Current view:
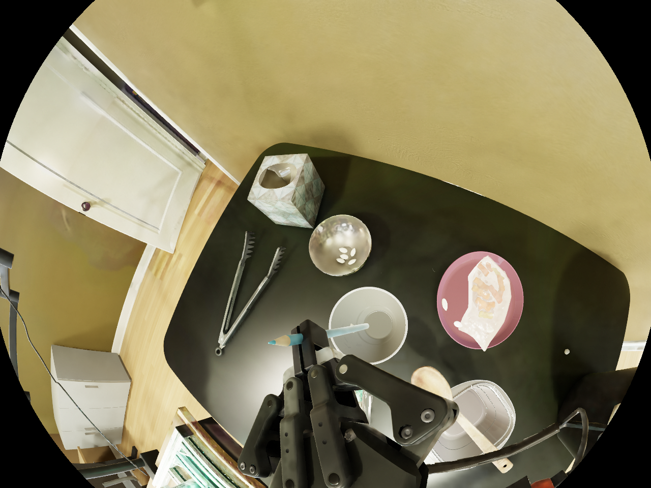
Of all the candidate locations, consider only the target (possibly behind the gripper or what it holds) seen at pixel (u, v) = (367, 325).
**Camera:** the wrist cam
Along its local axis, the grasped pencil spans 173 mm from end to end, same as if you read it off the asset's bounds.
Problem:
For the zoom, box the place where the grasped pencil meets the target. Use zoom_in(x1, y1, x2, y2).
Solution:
zoom_in(290, 230, 450, 390)
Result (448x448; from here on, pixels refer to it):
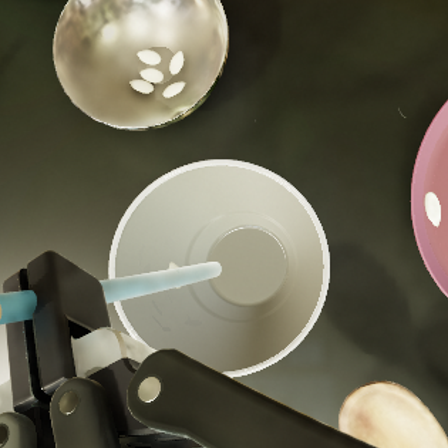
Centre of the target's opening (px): (216, 269)
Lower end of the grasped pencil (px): (214, 269)
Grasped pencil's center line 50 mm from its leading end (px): (173, 278)
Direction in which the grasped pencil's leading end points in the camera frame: [0.46, 0.26, 0.85]

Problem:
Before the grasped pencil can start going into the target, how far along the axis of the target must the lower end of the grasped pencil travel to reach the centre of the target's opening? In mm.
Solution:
Unclear when looking along the axis: probably 0 to 21 mm. A side view would settle it.
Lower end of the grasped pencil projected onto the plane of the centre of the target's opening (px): (216, 269)
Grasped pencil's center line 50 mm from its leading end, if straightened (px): (196, 271)

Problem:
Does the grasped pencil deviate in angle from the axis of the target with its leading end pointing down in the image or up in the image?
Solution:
Up

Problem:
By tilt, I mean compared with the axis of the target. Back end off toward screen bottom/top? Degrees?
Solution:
Toward screen bottom, 3°
